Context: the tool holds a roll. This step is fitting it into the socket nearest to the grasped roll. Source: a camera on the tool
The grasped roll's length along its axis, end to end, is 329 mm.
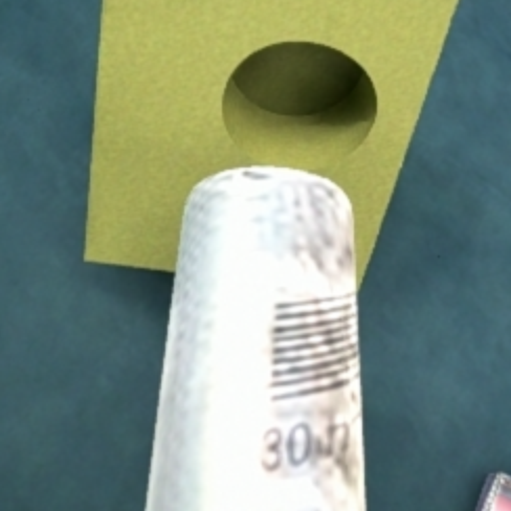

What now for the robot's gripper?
Tilt the roll's tail end 3° right and 25° closer to the camera, pivoting on its leading end. Move the roll 7 mm right and 6 mm closer to the camera. Then guide it straight in.
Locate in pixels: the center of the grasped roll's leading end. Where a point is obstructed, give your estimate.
(269, 202)
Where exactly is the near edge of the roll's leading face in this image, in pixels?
(265, 162)
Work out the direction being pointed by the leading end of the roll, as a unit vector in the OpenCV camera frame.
[-0.01, -0.85, 0.53]
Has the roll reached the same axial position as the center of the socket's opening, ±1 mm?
No
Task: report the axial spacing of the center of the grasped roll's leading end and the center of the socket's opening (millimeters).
29 mm
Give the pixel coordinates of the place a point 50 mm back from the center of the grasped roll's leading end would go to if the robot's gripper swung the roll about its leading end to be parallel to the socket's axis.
(267, 401)
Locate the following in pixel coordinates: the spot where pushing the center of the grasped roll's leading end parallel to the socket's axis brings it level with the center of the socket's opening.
(270, 129)
